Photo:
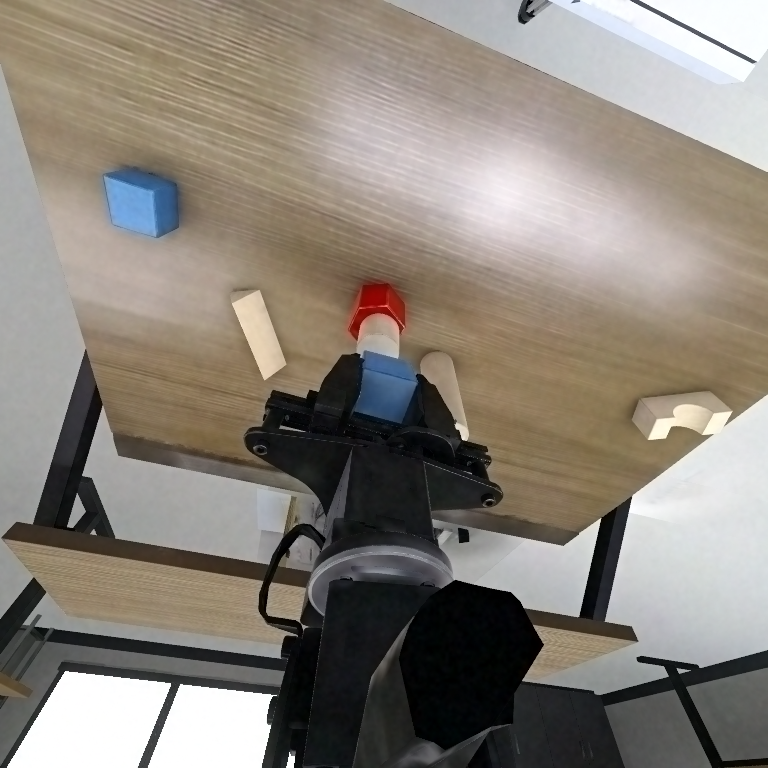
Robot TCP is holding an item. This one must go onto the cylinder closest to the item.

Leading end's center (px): (381, 376)
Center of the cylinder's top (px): (377, 352)
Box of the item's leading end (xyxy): [351, 348, 411, 403]
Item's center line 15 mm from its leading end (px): (381, 387)
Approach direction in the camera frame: [0.04, -0.62, 0.78]
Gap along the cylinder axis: 32.9 mm
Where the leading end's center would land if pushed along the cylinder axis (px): (383, 346)
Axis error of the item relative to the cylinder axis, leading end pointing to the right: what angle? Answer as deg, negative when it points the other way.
-3.3
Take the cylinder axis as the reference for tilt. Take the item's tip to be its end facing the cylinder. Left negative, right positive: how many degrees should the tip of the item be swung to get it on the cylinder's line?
3.3°
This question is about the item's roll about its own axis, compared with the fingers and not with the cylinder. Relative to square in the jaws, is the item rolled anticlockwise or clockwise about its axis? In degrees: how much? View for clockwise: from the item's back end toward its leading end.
Anticlockwise, 1.2 degrees
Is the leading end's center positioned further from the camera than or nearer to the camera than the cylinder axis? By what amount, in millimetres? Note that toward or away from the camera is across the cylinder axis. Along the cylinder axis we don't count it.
Nearer, 5.1 mm
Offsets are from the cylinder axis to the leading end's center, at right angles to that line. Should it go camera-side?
No.
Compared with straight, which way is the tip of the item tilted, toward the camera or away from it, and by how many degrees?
Away from the camera, 14.7°
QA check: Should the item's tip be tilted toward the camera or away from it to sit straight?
The tip should be tilted 14.7° toward the camera.
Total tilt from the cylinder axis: 15.0 degrees
